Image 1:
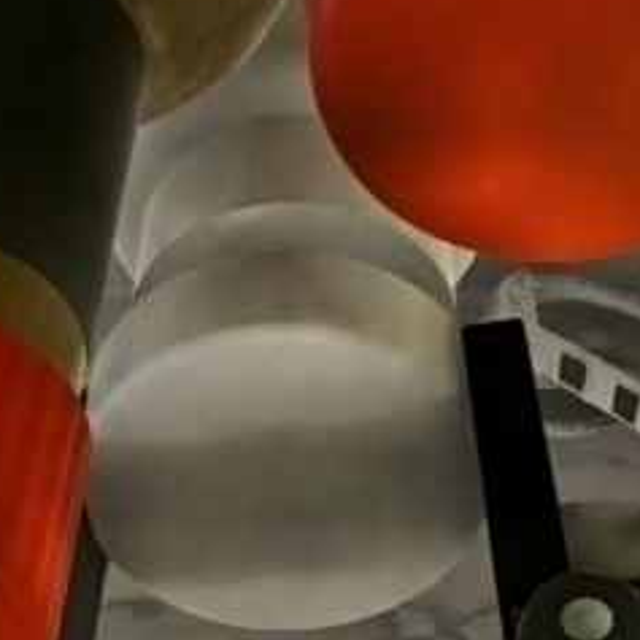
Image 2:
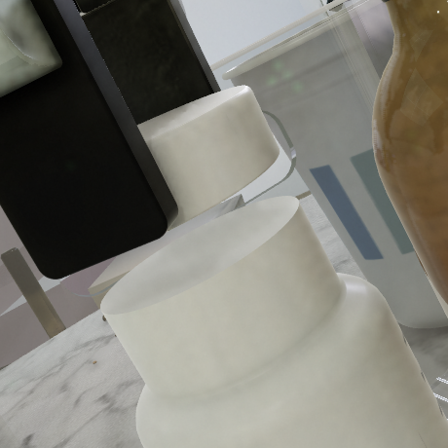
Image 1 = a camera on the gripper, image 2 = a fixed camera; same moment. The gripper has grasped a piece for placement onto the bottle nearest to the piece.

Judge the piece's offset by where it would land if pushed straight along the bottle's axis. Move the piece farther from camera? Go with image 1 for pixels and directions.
No
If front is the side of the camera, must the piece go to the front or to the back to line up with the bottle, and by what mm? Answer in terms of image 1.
To the front, 2 mm.
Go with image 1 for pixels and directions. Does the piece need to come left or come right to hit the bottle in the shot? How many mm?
Right, 1 mm
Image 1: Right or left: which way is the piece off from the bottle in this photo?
It's off to the left.
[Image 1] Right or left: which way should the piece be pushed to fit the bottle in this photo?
It should be pushed to the right.
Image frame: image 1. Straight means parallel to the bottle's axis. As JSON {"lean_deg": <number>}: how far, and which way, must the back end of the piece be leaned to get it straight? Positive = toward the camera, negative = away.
{"lean_deg": -4}
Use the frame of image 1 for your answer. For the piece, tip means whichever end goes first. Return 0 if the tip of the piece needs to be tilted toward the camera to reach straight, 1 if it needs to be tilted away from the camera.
0
